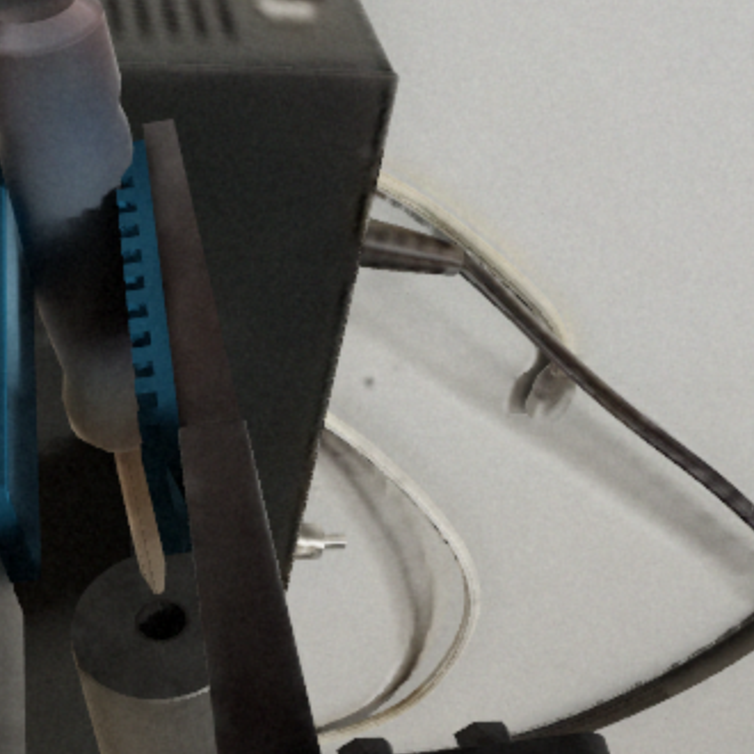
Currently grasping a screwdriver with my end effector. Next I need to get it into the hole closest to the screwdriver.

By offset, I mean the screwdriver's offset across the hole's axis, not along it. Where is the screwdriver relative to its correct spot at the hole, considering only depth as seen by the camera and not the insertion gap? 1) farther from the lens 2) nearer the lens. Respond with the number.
1
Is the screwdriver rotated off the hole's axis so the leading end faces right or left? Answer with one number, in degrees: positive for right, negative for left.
1
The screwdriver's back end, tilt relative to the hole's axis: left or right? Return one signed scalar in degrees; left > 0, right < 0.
1
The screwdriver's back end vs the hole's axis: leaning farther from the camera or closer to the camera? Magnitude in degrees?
1° closer
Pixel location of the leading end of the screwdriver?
(158, 590)
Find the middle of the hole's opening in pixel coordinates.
(162, 620)
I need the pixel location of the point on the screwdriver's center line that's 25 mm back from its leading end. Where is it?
(134, 485)
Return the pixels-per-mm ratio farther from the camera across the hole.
5.0
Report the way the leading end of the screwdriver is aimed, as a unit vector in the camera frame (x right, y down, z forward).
[0.13, 0.71, 0.69]
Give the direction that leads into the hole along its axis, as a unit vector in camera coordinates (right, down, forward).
[0.12, 0.73, 0.67]
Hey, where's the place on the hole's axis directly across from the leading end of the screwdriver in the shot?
(158, 602)
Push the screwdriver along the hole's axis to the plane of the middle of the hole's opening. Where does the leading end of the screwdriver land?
(161, 609)
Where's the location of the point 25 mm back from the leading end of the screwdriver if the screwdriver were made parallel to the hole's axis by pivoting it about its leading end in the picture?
(137, 481)
